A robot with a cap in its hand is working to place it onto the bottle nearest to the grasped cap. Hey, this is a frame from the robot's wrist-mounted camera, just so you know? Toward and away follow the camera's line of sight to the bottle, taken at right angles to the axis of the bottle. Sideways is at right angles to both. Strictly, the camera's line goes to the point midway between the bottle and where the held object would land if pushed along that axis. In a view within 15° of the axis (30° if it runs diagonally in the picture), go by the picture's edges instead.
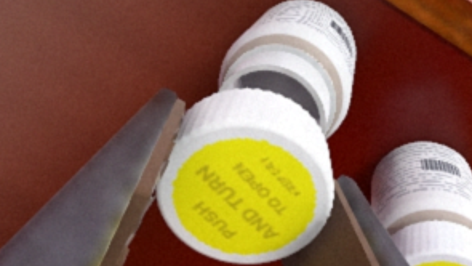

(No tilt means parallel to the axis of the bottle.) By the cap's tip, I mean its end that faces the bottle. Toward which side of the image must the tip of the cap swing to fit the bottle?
Right
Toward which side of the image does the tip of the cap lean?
Left
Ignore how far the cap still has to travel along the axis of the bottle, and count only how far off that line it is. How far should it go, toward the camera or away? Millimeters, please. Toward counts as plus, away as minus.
+1.7 mm
